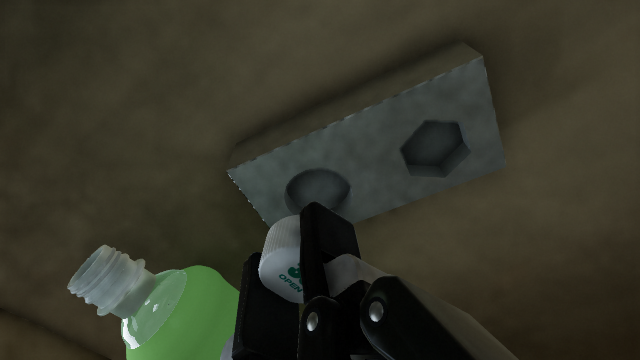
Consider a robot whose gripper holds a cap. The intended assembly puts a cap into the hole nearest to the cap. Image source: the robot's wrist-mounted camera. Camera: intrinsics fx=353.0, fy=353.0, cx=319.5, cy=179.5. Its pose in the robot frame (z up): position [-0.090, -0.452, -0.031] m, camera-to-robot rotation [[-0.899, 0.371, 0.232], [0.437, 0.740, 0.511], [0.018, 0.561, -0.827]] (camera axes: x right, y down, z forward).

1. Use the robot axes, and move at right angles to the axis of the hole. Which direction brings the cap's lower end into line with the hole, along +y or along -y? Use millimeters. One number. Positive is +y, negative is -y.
3.9
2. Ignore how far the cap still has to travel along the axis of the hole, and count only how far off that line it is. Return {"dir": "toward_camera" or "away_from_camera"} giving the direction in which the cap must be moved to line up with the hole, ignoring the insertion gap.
{"dir": "away_from_camera"}
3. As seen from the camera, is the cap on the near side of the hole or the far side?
near
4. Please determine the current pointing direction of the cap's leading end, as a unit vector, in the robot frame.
[-0.08, 0.03, -1.00]
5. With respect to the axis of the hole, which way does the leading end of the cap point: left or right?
Right
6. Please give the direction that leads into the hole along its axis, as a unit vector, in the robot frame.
[0.00, 0.00, -1.00]
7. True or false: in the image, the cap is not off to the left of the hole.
False
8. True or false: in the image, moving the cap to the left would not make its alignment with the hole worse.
False
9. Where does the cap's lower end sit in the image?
(305, 244)
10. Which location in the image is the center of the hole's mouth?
(318, 197)
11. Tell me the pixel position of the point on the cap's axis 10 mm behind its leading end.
(302, 264)
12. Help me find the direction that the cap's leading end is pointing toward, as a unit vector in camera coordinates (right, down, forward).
[0.07, -0.56, 0.82]
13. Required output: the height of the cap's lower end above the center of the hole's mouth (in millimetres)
32.3
